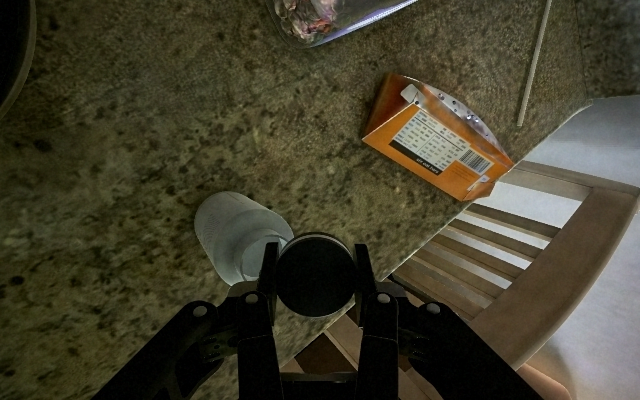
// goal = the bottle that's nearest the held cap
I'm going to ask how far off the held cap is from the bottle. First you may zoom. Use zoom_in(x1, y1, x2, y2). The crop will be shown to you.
zoom_in(180, 150, 390, 360)
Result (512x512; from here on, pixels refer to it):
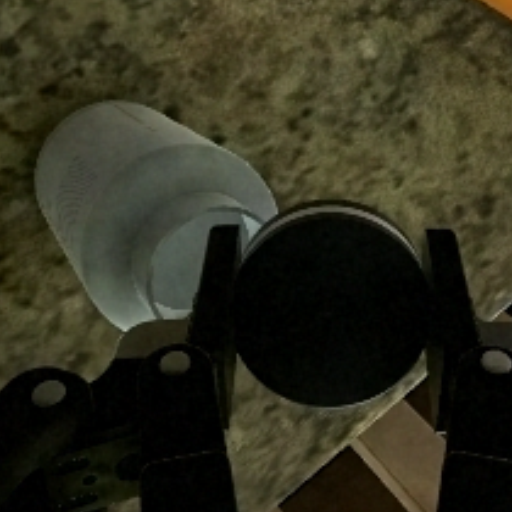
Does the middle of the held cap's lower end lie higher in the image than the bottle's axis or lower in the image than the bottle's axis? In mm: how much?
0.6 mm higher
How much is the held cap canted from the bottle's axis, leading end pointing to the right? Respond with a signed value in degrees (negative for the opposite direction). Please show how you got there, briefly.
Leading end at [330, 288]
10 mm back along its center line: [330, 308]
If it were straight, that would be at [352, 305]
The difference has a component of 20.3 px to the left
At about 4.53 px/mm, that's 20.3 / 4.53 = 4.5 mm
Its tail end leans asin(4.5 / 10) = 27° that way, so its leading end points to the right
So: 27
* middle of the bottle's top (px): [217, 275]
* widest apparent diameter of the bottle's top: 146 px
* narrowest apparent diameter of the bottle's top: 125 px
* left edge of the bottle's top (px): [146, 287]
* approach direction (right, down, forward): [-0.47, -0.16, 0.87]
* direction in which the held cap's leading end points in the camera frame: [-0.02, -0.19, 0.98]
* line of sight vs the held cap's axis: 22°
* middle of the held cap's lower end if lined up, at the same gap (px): [250, 307]
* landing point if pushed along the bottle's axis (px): [290, 259]
